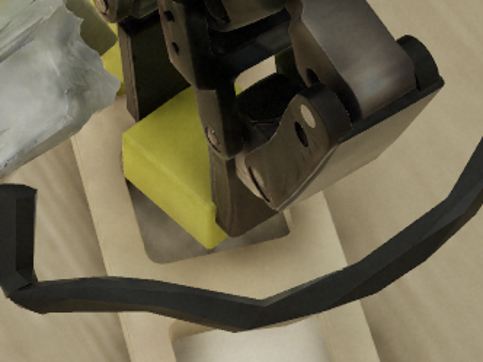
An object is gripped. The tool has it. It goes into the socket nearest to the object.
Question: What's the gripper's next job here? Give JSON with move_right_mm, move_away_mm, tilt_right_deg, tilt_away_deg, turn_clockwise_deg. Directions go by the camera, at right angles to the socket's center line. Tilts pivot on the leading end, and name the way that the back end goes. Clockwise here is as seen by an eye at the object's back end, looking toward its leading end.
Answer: {"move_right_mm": -1.6, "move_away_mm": -0.9, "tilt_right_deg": -2, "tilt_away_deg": -3, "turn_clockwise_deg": 29}
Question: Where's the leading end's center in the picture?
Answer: (212,179)
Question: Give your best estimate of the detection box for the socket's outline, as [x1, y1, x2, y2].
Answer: [116, 116, 297, 267]
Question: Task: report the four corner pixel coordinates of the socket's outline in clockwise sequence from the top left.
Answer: (116,147), (259,116), (297,233), (149,267)
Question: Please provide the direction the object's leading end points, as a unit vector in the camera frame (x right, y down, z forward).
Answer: [0.00, 0.57, 0.82]
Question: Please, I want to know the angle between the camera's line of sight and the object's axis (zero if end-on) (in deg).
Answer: 37°
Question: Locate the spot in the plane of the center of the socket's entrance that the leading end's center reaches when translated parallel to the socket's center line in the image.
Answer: (212,186)
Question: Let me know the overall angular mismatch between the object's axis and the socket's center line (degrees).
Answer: 3°
